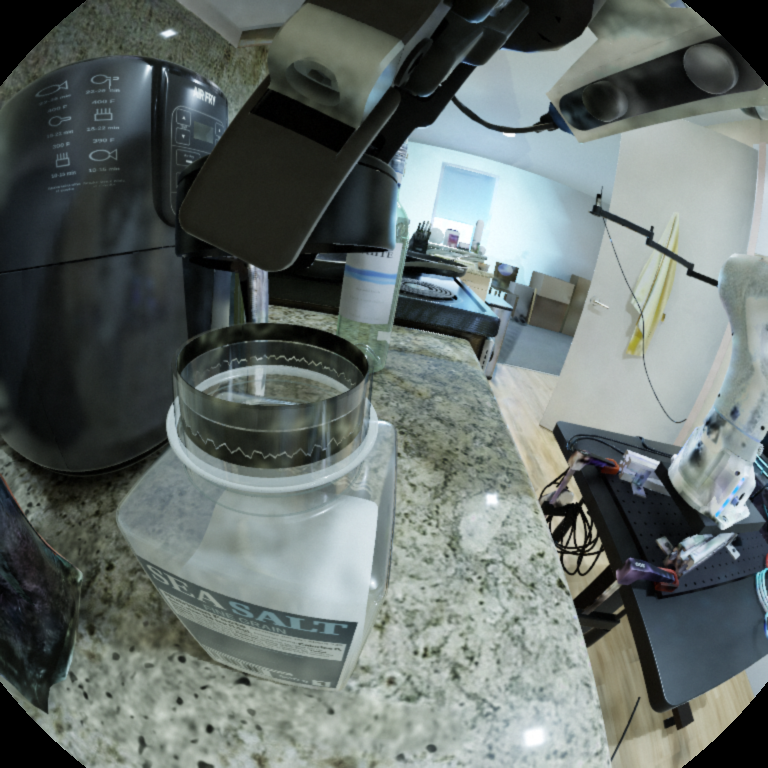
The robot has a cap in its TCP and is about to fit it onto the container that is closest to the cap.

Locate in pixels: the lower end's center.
[285, 250]

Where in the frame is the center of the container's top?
[272, 353]

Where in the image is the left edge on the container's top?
[174, 351]

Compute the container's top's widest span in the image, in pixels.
203 px

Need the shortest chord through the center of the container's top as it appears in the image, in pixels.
88 px

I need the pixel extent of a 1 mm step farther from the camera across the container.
1.7

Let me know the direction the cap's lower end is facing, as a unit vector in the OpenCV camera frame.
[-0.04, 0.94, 0.34]

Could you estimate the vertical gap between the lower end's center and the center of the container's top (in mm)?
23.0 mm

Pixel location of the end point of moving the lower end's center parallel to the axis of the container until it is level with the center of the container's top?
[278, 335]

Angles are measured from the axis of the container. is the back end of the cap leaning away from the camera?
yes

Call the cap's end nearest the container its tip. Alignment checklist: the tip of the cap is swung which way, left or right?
right

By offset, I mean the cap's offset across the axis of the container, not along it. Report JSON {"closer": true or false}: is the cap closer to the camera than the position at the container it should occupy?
{"closer": false}
